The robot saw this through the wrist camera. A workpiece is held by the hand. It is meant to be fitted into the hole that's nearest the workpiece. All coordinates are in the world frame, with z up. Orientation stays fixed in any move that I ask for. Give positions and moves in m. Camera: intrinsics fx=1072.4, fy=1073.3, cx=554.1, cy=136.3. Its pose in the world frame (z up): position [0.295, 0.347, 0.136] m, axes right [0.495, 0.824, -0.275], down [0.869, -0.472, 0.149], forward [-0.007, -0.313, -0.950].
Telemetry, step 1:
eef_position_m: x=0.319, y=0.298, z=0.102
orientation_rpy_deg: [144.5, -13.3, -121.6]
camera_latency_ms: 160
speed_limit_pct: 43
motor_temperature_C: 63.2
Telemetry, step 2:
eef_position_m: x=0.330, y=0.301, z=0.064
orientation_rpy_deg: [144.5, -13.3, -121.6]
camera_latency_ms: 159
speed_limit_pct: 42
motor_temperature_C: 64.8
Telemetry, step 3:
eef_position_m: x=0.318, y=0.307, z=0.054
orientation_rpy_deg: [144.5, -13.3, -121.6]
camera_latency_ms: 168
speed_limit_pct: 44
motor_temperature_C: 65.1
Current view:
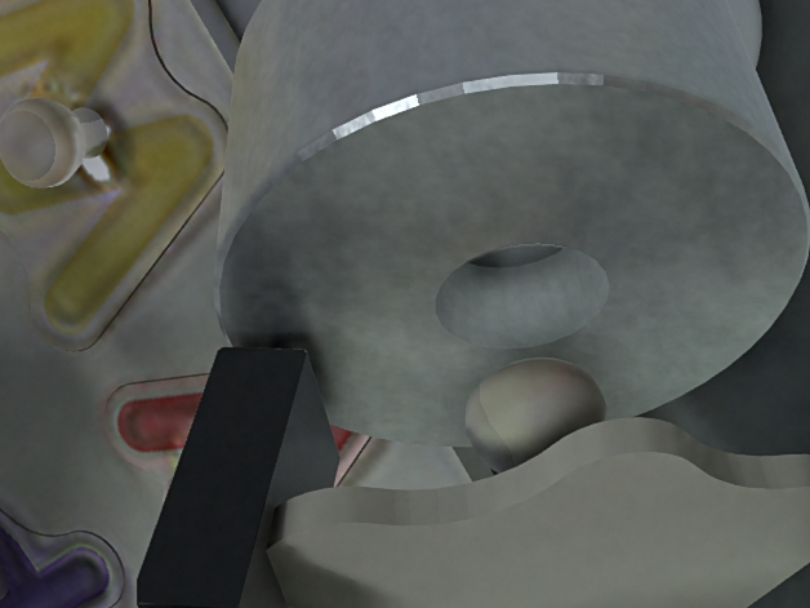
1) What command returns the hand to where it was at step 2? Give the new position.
x=0.330, y=0.301, z=0.064
